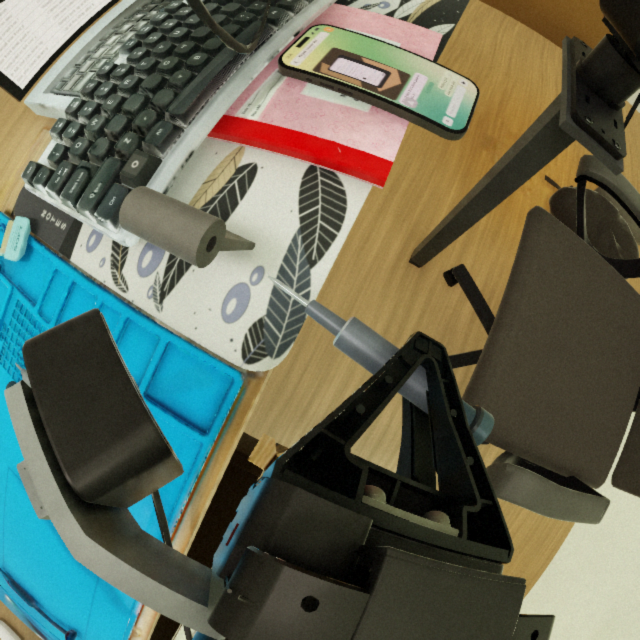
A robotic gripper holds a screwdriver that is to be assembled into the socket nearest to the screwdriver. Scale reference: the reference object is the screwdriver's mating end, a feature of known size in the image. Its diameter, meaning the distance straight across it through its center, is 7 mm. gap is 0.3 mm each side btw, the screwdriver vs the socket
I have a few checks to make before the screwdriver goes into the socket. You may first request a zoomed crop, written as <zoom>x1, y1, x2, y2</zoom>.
<zoom>150, 160, 340, 350</zoom>
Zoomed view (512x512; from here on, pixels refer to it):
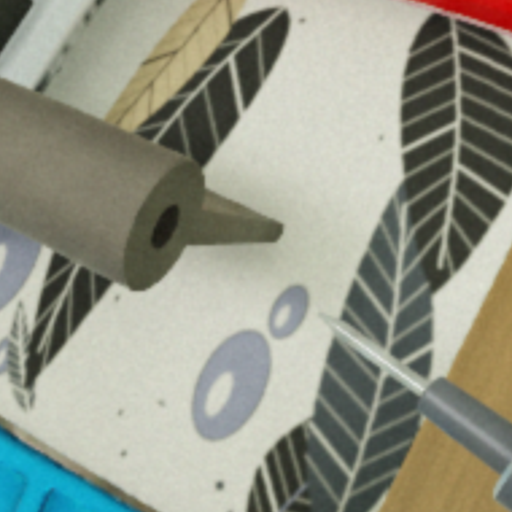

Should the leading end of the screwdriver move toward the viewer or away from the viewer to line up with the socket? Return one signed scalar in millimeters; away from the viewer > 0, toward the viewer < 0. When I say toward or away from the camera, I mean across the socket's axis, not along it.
+3.5

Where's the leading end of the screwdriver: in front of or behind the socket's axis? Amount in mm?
In front, 3.5 mm
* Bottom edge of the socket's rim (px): (155, 248)
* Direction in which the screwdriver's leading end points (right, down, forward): [-0.80, -0.58, 0.13]
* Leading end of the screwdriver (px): (319, 313)

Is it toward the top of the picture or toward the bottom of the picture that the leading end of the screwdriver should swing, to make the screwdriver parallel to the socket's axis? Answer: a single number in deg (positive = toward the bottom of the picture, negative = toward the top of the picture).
+9

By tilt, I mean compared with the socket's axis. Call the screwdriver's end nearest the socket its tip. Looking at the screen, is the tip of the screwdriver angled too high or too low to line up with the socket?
Too high
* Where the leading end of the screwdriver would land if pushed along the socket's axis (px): (152, 232)
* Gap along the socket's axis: 30.2 mm
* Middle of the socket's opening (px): (165, 226)
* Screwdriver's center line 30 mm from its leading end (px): (483, 432)
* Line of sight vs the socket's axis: 65°

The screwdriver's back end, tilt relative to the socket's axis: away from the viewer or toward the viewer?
Toward

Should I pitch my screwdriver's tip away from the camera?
No.
